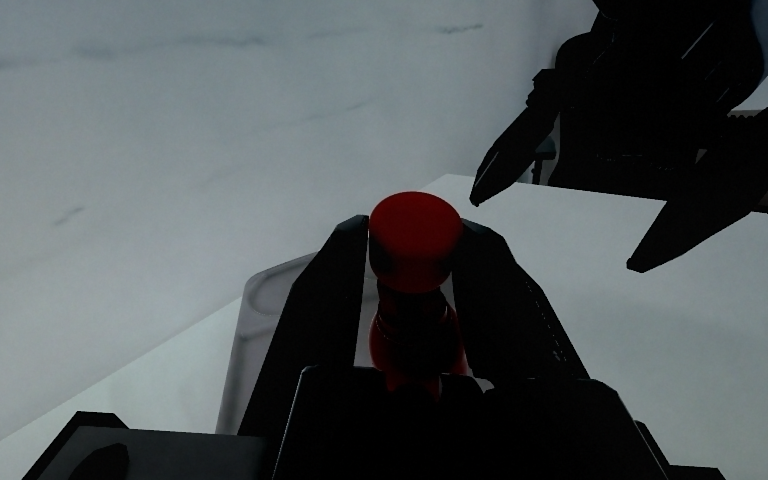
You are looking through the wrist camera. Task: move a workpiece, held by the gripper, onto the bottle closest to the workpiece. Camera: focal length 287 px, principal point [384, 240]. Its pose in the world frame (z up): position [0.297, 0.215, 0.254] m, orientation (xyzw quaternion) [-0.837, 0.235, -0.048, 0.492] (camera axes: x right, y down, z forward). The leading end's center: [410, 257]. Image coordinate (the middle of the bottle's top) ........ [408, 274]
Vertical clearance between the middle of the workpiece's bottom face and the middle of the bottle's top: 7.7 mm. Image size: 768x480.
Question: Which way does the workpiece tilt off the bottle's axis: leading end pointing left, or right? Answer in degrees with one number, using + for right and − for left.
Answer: -10
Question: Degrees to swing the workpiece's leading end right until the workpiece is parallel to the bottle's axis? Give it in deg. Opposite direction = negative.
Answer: +10
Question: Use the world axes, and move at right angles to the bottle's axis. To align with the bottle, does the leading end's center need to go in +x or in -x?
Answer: -x
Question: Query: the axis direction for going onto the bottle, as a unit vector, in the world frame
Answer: [0.00, 0.00, -1.00]
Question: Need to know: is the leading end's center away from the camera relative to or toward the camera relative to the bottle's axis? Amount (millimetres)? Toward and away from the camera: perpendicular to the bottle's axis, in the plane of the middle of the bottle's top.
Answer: 0.2 mm toward
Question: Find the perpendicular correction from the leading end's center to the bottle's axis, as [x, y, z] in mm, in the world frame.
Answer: [-1.5, 1.0, 0.0]
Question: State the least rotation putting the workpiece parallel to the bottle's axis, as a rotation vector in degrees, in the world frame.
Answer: [-21, -1, 0]
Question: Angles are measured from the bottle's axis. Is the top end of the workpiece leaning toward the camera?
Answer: Yes
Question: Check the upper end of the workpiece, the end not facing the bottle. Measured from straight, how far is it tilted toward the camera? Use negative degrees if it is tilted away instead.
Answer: 19°
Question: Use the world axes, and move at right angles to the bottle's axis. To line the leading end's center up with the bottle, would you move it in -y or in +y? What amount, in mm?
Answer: 1.0 mm +y
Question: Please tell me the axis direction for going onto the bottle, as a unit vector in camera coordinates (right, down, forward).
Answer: [0.15, 0.85, 0.51]
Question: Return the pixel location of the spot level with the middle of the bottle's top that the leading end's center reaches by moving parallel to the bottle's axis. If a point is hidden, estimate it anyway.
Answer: [412, 274]
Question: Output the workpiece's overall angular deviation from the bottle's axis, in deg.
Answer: 21
